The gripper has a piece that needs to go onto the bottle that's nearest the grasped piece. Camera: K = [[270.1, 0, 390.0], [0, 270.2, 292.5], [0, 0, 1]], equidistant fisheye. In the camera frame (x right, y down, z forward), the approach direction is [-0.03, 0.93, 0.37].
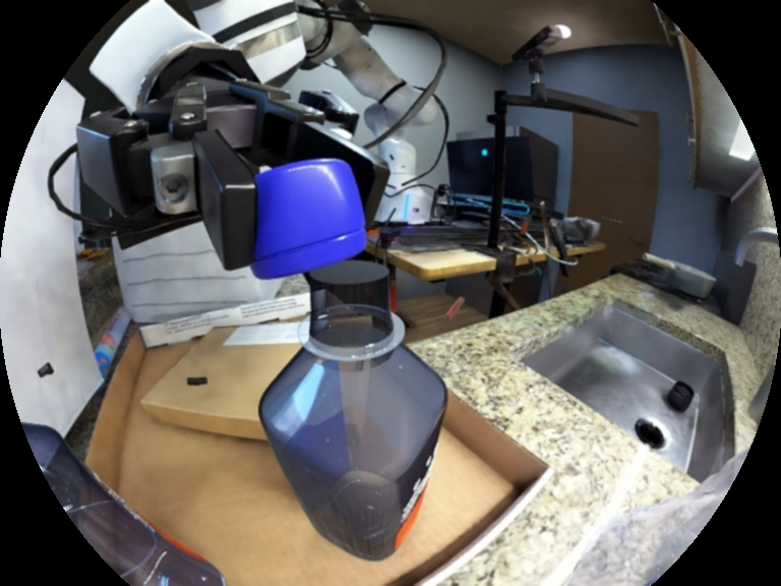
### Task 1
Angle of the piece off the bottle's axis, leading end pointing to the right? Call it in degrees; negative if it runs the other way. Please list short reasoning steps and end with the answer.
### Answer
Leading end at [310, 260]
20 mm back along its center line: [291, 181]
If it were straight, that would be at [307, 178]
The difference has a component of 16.9 px to the left
At about 4.15 px/mm, that's 16.9 / 4.15 = 4.1 mm
Its top leans asin(4.1 / 20) = 12° that way, so its leading end points to the right
So: 12
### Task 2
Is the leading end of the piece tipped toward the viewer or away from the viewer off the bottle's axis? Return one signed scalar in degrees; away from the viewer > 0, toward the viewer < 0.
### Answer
-5
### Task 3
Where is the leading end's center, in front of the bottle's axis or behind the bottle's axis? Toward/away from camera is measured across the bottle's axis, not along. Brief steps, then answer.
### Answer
Leading end at [310, 260], bottle at [349, 270]
Gap along the axis ≈ 5.3 mm
Pushed straight on, it lands at [311, 280]
Its miss has a component of 8.8 px toward the viewer
Scale that way ≈ 1.15 px/mm
Offset = 8.8 / 1.15 = 7.7 mm
So: in front
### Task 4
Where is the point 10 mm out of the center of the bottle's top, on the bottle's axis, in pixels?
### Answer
[349, 235]
